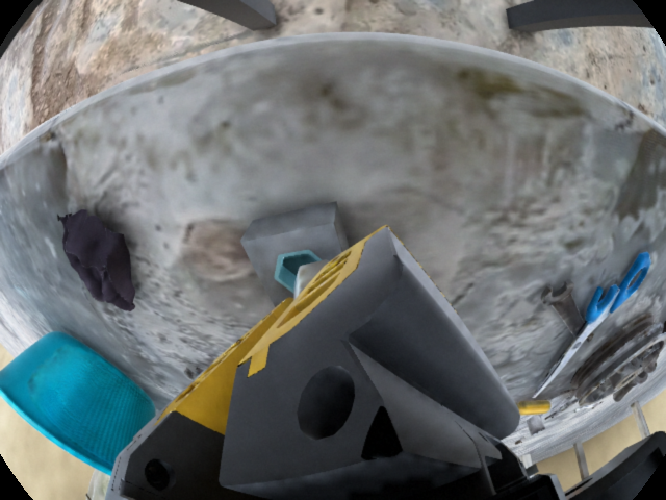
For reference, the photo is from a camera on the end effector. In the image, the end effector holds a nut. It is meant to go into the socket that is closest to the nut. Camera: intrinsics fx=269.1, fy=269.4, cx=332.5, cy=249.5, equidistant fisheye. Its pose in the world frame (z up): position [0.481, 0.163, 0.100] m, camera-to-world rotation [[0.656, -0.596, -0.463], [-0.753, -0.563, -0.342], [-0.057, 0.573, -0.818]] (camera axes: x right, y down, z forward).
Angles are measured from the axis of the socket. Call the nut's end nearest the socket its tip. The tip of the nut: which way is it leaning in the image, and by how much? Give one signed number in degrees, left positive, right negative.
9°
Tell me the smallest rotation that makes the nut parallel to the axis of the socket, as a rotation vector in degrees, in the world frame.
[-7, -6, 0]
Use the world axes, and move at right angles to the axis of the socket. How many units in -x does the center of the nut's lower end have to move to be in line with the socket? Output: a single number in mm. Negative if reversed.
+6.2
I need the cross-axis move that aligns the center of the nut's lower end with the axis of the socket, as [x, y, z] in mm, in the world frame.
[-6.2, 4.3, 0.0]
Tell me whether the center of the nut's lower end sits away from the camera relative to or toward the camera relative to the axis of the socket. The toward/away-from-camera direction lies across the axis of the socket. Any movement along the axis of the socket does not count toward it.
Toward
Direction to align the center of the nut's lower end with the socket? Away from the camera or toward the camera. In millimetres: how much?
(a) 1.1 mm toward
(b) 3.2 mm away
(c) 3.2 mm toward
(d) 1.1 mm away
b
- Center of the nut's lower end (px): x=319, y=280
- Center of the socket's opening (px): x=302, y=274
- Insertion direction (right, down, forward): [0.06, -0.57, 0.82]
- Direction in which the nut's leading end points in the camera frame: [-0.10, -0.58, 0.81]
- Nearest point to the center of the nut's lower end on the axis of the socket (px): x=300, y=282
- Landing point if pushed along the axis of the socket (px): x=320, y=271
